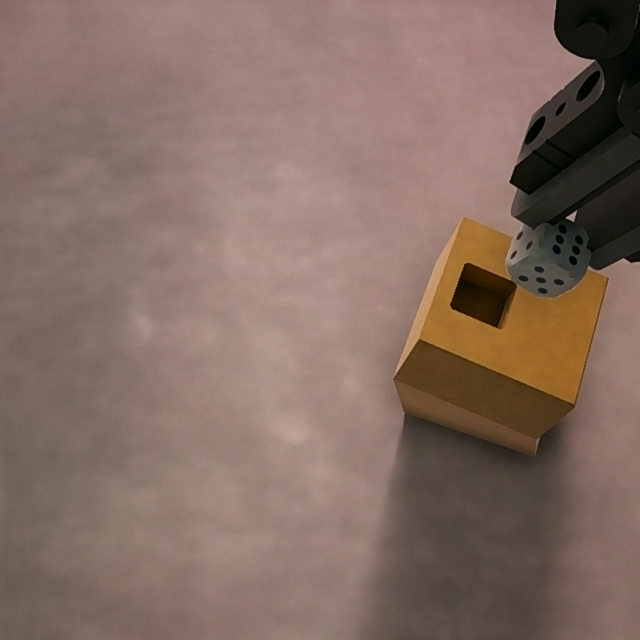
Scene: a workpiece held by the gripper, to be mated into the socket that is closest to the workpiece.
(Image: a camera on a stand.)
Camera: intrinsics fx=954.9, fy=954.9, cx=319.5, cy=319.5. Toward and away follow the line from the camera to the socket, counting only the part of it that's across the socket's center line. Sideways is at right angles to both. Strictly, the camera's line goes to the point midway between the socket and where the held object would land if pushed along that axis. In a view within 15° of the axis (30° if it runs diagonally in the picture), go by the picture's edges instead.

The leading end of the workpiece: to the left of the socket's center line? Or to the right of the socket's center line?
Right
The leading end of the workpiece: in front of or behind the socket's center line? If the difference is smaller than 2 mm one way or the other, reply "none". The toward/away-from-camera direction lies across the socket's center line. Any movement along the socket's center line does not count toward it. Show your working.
Leading end at (529, 266), socket at (484, 295)
Gap along the axis ≈ 24.9 mm
Pushed straight in, it lands at (490, 317)
Its miss has a component of 14.2 px toward the viewer
Scale that way ≈ 3.61 px/mm
Offset = 14.2 / 3.61 = 3.9 mm
So: In front
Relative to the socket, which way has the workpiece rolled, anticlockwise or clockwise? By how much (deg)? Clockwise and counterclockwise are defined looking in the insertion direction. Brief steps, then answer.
Across its leading end, its midline runs from (506, 251) to (552, 281)
Matched to the socket, that would run from (506, 251) to (552, 281)
So it's rolled about 0°
So: 0°
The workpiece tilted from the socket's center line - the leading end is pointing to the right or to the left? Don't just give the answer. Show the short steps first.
Leading end at (529, 266)
10 mm back along its center line: (560, 249)
If it were straight, that would be at (548, 243)
The difference has a component of 13.2 px to the right
At about 5.04 px/mm, that's 13.2 / 5.04 = 2.6 mm
Its rear end leans asin(2.6 / 10) = 15° that way, so its leading end points to the left
So: Left
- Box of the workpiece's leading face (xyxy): [498, 228, 559, 305]
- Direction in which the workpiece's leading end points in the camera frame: [-0.42, 0.31, 0.85]
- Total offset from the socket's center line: 5.8 mm
